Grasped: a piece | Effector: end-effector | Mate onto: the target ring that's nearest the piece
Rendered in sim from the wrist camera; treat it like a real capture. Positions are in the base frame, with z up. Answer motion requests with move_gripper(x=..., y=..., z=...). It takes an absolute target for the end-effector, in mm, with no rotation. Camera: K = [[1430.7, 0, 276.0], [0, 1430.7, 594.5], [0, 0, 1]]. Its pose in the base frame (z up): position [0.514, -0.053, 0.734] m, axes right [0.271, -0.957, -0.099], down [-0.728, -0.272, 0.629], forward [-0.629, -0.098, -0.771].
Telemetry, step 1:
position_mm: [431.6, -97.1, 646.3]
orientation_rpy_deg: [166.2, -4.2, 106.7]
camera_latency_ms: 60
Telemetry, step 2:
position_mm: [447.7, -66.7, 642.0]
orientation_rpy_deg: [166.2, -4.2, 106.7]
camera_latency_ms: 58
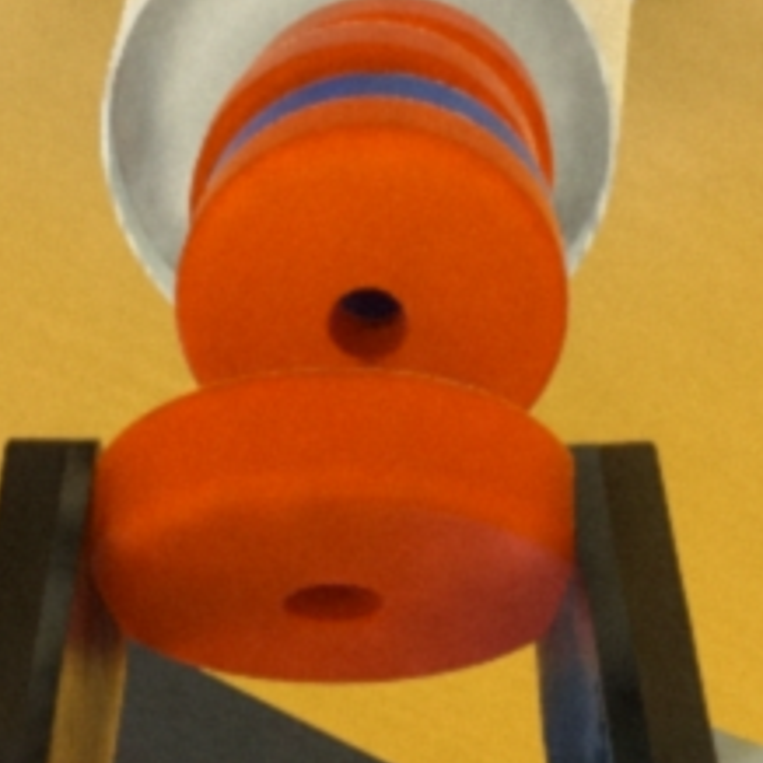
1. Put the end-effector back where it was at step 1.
move_gripper(x=431.6, y=-97.1, z=646.3)
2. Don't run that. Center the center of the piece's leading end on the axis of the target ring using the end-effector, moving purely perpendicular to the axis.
move_gripper(x=446.2, y=-68.4, z=642.0)
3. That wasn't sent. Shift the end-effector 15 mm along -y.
move_gripper(x=447.7, y=-81.7, z=642.0)
